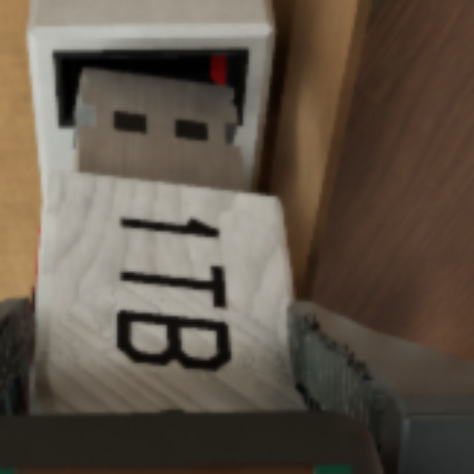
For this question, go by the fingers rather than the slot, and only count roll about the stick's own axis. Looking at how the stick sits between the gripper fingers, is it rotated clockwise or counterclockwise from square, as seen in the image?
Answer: Clockwise

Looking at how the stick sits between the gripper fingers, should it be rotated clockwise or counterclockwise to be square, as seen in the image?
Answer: Counterclockwise

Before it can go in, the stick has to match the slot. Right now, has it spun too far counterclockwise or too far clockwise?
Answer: clockwise
